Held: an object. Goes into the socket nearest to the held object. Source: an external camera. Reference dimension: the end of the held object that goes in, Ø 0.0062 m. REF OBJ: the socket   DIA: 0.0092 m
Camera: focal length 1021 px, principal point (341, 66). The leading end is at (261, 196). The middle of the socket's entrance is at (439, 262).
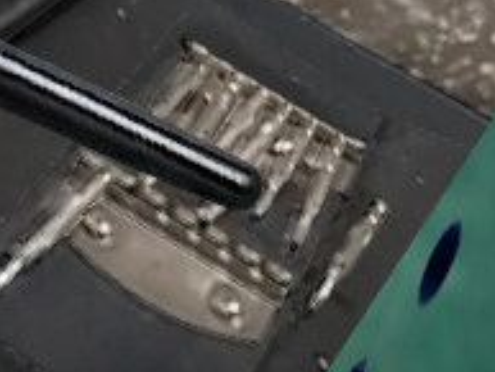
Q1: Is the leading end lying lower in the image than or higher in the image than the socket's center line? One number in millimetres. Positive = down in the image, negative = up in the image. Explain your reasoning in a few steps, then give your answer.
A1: Leading end at (261, 196), socket at (439, 262)
Gap along the axis ≈ 20.4 mm
Pushed straight in, it lands at (429, 276)
Its miss has a component of 16.4 px down in the image
Scale that way ≈ 9.27 px/mm
Offset = 16.4 / 9.27 = 1.8 mm
=> 1.8

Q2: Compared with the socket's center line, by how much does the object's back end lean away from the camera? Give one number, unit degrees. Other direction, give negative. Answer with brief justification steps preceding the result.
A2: If it were straight, the object would be seen about 86° from end-on
It's seen about 87° from end-on
Its back end leans 87 - 86 = 1° away from the camera, so its leading end points toward the camera
=> 1

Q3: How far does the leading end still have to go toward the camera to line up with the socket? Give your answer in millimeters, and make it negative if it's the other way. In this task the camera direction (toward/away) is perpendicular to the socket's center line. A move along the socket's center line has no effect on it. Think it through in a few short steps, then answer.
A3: Leading end at (261, 196), socket at (439, 262)
Gap along the axis ≈ 20.4 mm
Pushed straight in, it lands at (429, 276)
Its miss has a component of 4.0 px away from the camera
Scale that way ≈ 2.33 px/mm
Offset = 4.0 / 2.33 = 1.7 mm
=> 1.7

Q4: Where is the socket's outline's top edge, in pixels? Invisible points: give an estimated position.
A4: (457, 223)

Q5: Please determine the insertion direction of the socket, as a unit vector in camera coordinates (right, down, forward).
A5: [0.89, 0.44, 0.09]

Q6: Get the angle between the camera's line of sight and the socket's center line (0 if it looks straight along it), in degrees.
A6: 75 degrees

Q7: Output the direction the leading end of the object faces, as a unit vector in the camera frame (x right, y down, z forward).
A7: [0.90, 0.43, 0.07]

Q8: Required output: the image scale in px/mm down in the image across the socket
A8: 9.3

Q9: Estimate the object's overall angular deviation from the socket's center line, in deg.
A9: 1 degree
